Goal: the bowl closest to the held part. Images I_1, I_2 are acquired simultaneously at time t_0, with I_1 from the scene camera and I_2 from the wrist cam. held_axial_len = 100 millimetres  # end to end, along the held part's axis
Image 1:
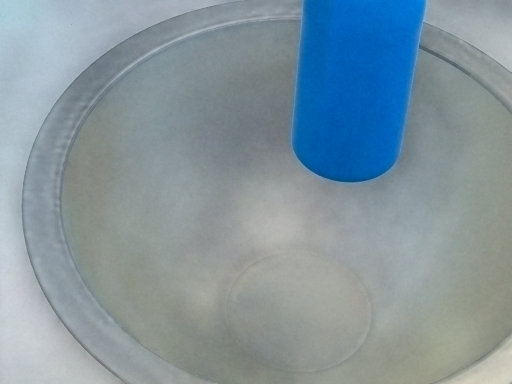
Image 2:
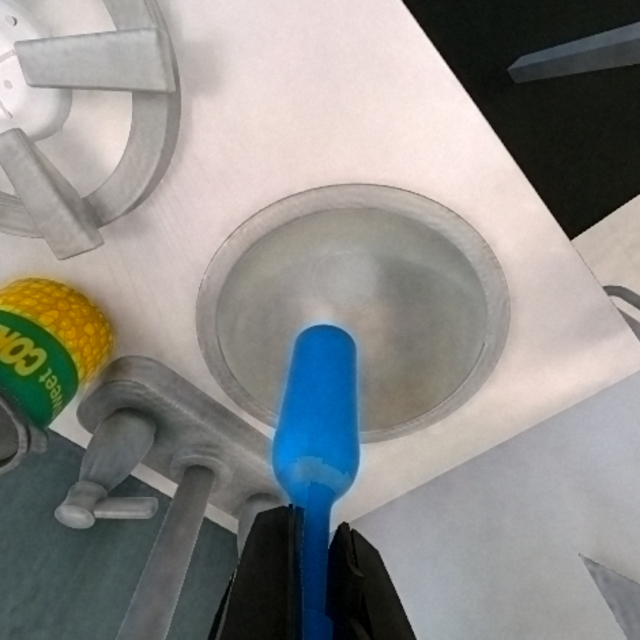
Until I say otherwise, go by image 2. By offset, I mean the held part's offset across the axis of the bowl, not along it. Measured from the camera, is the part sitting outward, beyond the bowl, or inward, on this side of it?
Inward

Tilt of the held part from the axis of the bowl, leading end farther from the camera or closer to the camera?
Closer

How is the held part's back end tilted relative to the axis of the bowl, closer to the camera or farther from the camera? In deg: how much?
3 deg farther

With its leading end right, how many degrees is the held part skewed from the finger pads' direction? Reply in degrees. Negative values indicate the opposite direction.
0

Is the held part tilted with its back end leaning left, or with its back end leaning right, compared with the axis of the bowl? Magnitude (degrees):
4 deg left
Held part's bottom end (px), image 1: x=345, y=148
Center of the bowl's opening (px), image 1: x=309, y=186
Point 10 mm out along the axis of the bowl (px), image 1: x=312, y=163
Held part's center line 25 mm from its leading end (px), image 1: x=353, y=81
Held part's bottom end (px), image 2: x=325, y=346
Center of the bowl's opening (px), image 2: x=350, y=339
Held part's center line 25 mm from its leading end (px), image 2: x=321, y=387
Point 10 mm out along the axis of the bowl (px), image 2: x=352, y=352
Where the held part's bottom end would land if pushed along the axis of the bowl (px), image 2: x=325, y=338
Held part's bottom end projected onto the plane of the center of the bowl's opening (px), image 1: x=342, y=163
